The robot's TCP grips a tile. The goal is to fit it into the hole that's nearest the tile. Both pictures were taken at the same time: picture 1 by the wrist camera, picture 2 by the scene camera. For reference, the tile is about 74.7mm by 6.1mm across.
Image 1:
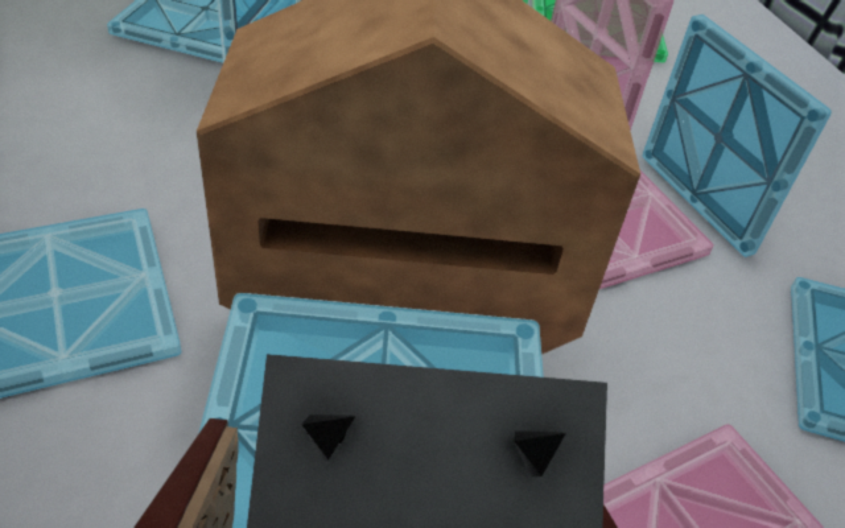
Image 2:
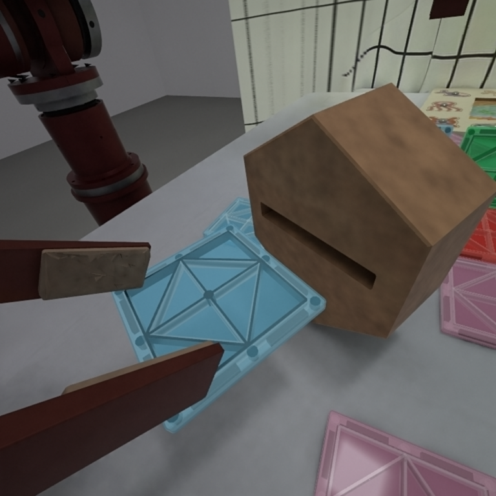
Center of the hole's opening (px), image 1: (410, 246)
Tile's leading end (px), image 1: (387, 312)
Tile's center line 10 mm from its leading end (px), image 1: (385, 344)
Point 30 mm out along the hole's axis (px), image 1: (404, 334)
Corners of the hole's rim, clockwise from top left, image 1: (257, 217), (564, 245), (555, 275), (259, 248)
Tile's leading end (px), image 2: (271, 257)
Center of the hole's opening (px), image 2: (306, 238)
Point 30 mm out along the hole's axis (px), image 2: (262, 267)
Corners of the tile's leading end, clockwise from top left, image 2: (231, 221), (326, 299), (325, 307), (233, 229)
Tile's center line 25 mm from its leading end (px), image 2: (231, 283)
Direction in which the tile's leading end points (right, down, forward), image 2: [0.80, -0.50, 0.34]
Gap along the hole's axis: 21.1 mm
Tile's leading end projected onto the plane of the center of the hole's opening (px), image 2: (300, 239)
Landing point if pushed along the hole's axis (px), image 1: (393, 253)

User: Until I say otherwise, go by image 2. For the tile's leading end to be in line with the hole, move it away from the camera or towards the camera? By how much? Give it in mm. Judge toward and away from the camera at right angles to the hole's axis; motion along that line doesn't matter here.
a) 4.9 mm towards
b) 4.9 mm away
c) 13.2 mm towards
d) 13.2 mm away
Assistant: a

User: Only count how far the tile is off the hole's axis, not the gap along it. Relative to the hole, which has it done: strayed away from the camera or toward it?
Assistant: away

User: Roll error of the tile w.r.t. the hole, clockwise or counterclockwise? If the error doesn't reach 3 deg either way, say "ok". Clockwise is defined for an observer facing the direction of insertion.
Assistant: ok

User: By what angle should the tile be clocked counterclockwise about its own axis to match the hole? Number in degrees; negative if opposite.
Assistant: 1

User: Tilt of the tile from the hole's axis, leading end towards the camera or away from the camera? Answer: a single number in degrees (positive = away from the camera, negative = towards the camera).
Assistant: -1

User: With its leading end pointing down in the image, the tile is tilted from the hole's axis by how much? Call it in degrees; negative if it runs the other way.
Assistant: -1

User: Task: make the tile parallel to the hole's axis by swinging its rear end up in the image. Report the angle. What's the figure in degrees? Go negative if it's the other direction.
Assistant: 1

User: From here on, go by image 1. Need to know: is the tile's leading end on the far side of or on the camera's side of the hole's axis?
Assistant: Far side
